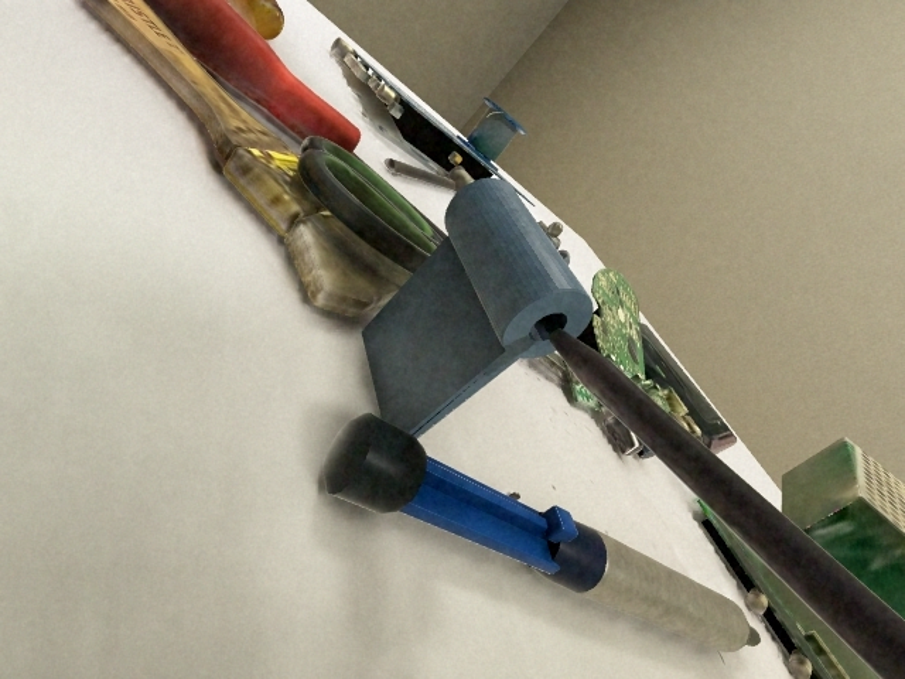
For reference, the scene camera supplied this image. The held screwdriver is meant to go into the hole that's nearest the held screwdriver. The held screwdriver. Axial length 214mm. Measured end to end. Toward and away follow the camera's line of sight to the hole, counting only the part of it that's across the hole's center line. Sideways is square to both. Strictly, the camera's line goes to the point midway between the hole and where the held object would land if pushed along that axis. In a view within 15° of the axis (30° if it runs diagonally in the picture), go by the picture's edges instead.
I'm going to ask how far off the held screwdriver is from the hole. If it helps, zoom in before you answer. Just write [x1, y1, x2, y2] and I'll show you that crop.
[480, 260, 640, 420]
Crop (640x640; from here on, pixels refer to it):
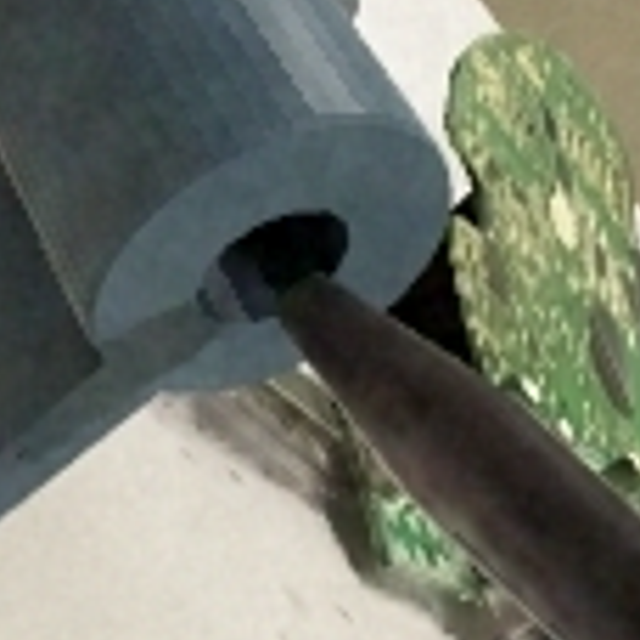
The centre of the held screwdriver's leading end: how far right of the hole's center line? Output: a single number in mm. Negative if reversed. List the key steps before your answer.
Leading end at (303, 298), hole at (274, 269)
Gap along the axis ≈ 2.3 mm
Pushed straight in, it lands at (283, 264)
Its miss has a component of 10.0 px right
Scale that way ≈ 20.29 px/mm
Offset = 10.0 / 20.29 = 0.5 mm
Final answer: 0.5
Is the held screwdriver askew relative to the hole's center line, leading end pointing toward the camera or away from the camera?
away
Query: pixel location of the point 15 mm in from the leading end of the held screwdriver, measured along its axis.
(496, 492)
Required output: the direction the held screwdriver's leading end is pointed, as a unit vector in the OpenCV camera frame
[-0.39, -0.57, 0.72]
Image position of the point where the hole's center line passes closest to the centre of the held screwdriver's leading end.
(293, 302)
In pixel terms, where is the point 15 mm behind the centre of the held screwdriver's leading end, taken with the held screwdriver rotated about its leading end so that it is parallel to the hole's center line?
(450, 547)
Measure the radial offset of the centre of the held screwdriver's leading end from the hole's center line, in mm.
0.5 mm
